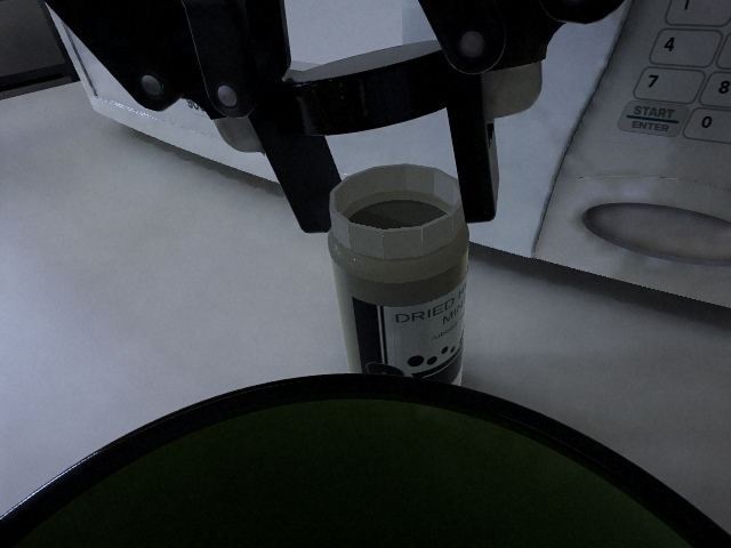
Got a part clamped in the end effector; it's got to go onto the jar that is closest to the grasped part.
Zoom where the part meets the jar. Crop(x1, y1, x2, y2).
crop(250, 0, 570, 320)
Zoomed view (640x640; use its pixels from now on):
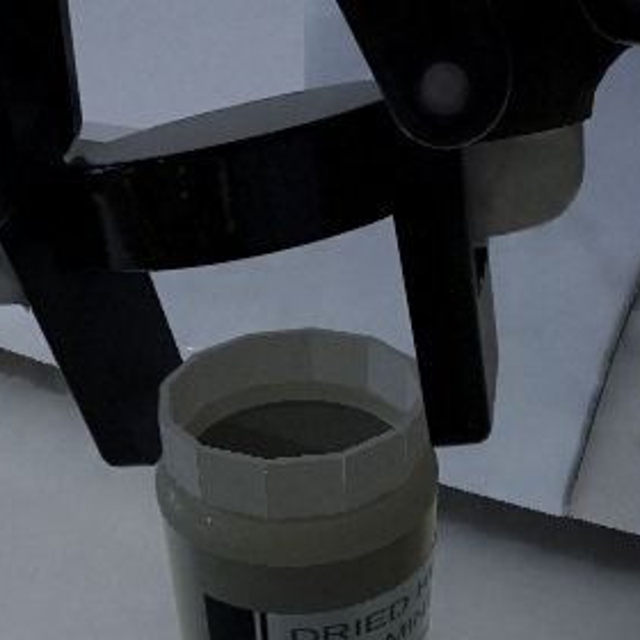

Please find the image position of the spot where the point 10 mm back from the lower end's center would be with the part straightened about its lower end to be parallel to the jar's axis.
(253, 135)

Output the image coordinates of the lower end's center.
(259, 217)

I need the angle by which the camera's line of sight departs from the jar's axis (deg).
60.8

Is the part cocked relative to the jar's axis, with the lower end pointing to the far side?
no

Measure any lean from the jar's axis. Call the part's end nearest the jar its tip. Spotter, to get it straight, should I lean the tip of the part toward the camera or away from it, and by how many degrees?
Away from the camera, 9.2°

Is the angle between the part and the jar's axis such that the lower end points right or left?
right

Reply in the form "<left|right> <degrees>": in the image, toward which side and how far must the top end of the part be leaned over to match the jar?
right 7.7

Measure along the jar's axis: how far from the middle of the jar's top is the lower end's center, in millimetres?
24.2 mm

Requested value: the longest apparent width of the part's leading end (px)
353

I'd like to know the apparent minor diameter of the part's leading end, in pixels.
67

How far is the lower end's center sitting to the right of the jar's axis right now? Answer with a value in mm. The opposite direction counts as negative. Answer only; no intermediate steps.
-3.0

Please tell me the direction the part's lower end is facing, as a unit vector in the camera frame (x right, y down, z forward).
[0.21, 0.86, 0.47]

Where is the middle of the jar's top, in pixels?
(291, 388)

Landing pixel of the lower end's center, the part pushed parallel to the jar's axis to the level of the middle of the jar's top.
(270, 385)
